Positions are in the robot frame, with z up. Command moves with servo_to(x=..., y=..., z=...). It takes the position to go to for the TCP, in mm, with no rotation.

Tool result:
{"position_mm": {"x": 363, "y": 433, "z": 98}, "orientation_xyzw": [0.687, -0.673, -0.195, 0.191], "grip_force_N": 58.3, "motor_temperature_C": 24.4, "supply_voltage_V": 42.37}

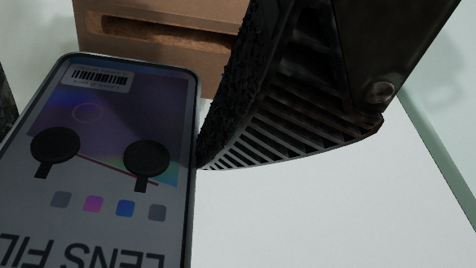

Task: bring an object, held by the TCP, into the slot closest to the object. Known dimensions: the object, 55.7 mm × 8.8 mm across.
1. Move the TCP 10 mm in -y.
servo_to(x=363, y=423, z=98)
